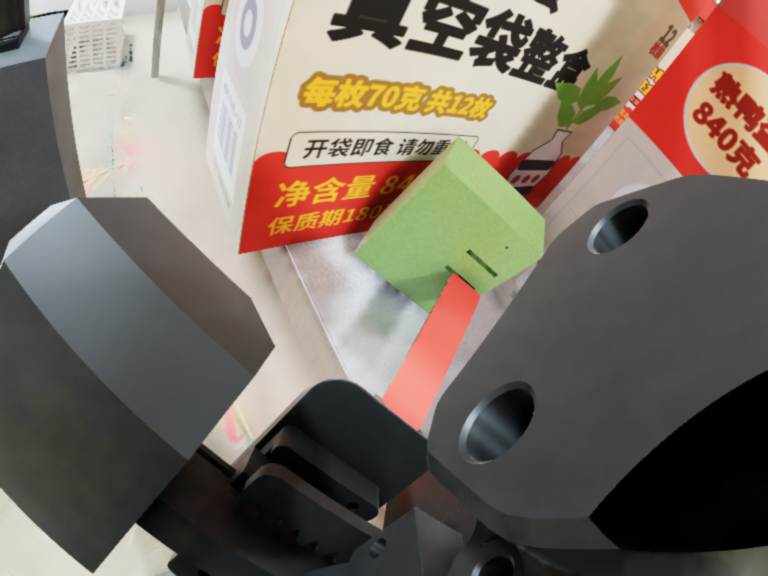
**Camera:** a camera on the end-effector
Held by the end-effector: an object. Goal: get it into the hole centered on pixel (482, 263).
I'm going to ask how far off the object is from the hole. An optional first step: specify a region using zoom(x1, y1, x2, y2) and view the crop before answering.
zoom(390, 240, 580, 430)
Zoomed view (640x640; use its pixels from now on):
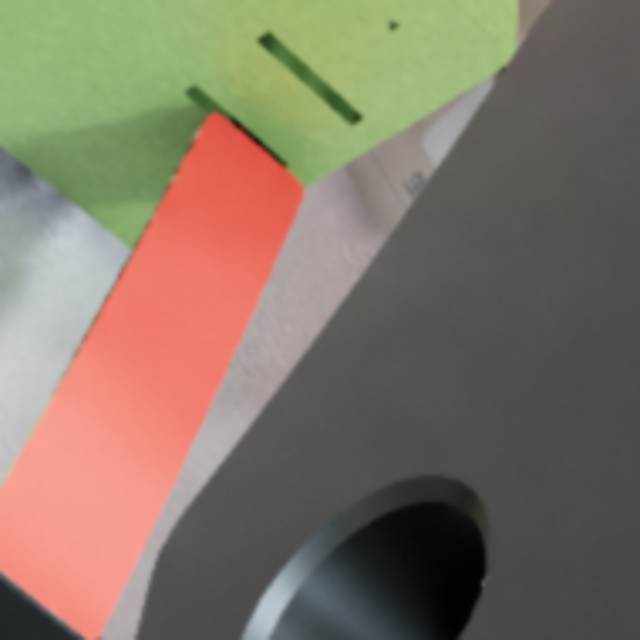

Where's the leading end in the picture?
(257, 150)

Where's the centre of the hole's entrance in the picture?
(311, 79)

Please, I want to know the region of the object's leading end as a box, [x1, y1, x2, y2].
[207, 108, 306, 191]

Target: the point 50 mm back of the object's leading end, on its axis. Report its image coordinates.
(131, 404)

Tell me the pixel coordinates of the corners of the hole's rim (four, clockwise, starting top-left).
(255, 40), (268, 31), (364, 118), (351, 126)

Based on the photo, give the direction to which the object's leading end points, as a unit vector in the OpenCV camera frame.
[0.45, -0.63, 0.63]

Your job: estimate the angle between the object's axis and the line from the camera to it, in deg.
44 degrees

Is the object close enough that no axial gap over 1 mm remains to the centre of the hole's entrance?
No

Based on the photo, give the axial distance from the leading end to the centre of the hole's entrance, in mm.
3.9 mm

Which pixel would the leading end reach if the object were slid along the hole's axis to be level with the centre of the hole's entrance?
(262, 133)

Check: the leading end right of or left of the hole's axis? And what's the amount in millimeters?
Left, 4.7 mm

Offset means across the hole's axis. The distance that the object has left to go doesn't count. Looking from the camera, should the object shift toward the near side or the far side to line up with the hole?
Near side

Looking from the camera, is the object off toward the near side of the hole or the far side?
Far side

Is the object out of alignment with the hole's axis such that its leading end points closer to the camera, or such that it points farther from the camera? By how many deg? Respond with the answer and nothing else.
Farther, 1 degree

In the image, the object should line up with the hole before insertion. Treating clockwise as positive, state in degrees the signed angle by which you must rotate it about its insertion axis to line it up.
+6°

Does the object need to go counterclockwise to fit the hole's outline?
No

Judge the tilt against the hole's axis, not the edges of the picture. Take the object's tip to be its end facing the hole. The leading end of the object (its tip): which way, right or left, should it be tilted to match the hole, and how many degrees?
Left, 6°

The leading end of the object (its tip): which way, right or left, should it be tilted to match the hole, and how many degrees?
Left, 6°
